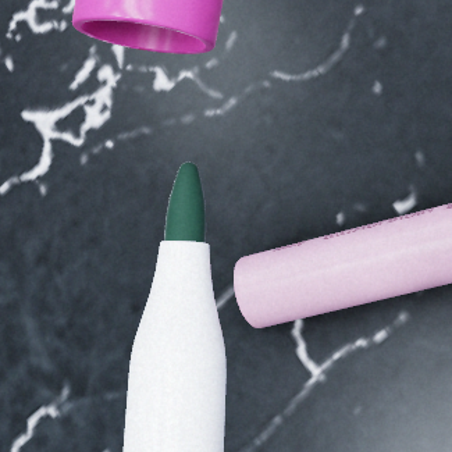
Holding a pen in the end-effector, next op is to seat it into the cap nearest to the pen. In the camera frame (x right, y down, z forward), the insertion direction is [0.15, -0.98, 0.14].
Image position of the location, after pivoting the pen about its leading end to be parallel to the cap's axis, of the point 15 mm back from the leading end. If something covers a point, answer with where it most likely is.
[162, 339]

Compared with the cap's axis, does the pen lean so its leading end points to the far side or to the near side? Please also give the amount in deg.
1 degree to the far side

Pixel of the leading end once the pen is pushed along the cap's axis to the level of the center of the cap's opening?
[201, 80]

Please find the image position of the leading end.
[189, 161]

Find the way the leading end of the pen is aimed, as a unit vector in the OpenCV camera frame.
[0.05, -0.99, 0.16]

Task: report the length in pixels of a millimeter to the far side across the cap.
2.6

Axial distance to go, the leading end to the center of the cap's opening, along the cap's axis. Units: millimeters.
7.1 mm

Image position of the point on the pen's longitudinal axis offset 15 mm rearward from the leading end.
[179, 341]

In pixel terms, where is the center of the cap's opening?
[143, 36]

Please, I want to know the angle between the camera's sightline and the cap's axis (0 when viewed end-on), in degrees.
79

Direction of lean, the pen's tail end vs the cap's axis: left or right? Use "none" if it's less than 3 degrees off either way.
right

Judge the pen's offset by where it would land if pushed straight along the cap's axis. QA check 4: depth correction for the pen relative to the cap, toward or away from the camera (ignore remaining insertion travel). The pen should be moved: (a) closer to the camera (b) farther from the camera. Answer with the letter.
a

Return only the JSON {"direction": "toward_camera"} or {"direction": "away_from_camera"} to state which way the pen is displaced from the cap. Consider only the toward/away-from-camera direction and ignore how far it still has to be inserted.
{"direction": "away_from_camera"}
